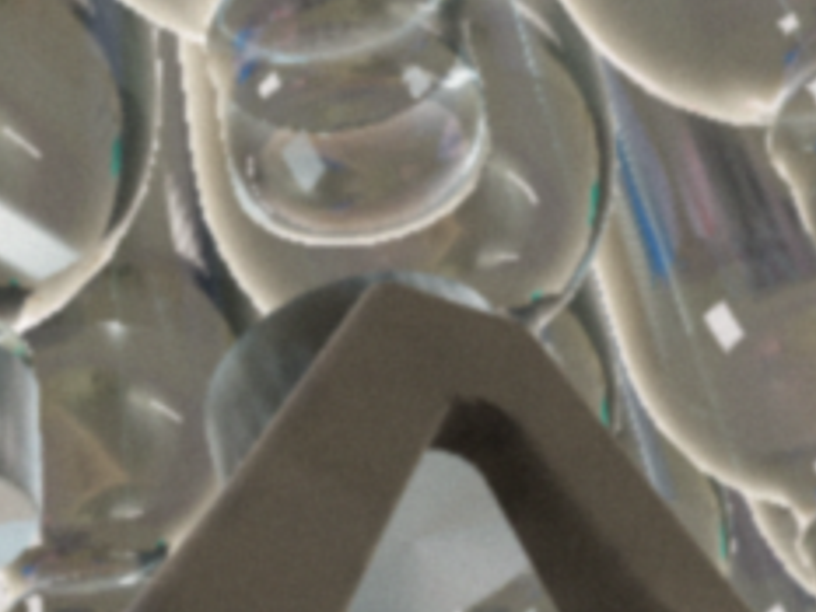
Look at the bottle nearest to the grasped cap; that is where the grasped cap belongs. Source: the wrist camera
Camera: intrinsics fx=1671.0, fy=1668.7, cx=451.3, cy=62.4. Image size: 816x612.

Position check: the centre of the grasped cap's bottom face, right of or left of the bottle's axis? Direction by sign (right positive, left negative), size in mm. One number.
-4.3
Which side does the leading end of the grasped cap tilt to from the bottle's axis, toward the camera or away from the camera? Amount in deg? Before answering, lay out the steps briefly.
If it were straight, the grasped cap would be seen about 57° from end-on
It's seen about 51° from end-on
Its tail end leans 57 - 51 = 6° toward the camera, so its leading end points away from the camera
Answer: Away, 6°
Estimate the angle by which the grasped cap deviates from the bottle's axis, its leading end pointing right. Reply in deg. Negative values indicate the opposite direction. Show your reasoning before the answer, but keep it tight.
Leading end at (358, 384)
10 mm back along its center line: (388, 471)
If it were straight, that would be at (376, 482)
The difference has a component of 14.4 px right
At about 11.71 px/mm, that's 14.4 / 11.71 = 1.2 mm
Its tail end leans asin(1.2 / 10) = 7° that way, so its leading end points left
Answer: -7
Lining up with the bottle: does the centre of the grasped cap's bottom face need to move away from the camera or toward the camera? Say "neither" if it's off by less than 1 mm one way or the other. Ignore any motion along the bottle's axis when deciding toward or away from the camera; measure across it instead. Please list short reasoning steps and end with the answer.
Leading end at (358, 384), bottle at (363, 164)
Gap along the axis ≈ 17.5 mm
Pushed straight on, it lands at (330, 233)
Its miss has a component of 60.7 px away from the camera
Scale that way ≈ 6.58 px/mm
Offset = 60.7 / 6.58 = 9.2 mm
Answer: Toward
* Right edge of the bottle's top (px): (493, 139)
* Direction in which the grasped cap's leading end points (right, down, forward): [-0.30, -0.60, 0.74]
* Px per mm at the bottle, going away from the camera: 6.9
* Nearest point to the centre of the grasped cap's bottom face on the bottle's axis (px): (395, 317)
